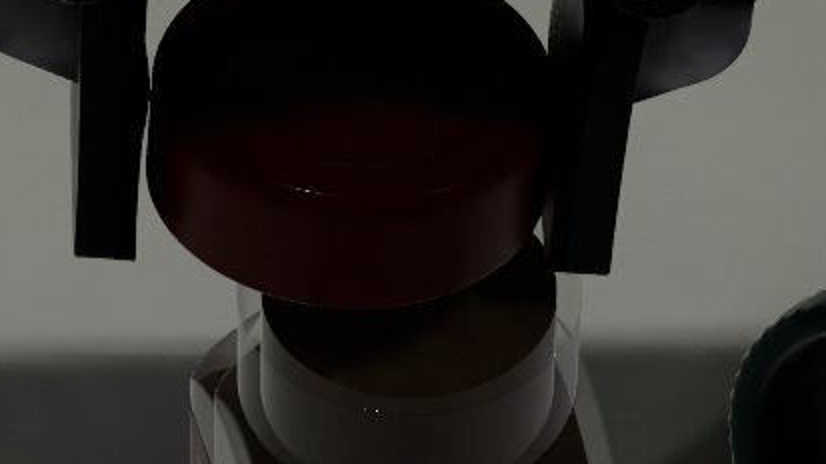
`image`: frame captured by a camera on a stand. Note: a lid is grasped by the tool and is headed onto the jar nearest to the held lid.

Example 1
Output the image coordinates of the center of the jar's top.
(409, 287)
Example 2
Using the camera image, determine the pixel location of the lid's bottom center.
(346, 174)
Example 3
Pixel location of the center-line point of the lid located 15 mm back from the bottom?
(354, 71)
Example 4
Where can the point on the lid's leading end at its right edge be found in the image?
(548, 185)
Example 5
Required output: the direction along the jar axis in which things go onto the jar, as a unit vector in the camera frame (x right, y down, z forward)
[0.03, 0.68, 0.73]
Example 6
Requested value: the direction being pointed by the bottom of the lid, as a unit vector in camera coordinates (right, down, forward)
[-0.03, 0.73, 0.68]
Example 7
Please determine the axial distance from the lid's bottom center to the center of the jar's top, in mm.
11 mm
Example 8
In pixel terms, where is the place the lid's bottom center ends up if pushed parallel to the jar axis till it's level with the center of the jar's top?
(346, 241)
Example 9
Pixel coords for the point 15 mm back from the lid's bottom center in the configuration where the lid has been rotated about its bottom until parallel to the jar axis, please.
(347, 78)
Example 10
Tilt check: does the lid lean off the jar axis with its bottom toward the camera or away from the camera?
toward
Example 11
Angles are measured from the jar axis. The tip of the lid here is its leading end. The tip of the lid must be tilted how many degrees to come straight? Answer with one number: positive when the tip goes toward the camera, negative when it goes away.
-4°
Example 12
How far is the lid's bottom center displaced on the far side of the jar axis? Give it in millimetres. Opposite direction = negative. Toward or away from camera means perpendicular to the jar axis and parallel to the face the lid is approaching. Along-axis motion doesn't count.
+7
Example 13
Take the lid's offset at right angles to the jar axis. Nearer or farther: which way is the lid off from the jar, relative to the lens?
Farther
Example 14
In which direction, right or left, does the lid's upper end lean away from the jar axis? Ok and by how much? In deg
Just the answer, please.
right, 3°
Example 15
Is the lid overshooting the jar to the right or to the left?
left
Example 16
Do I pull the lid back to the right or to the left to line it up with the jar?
right
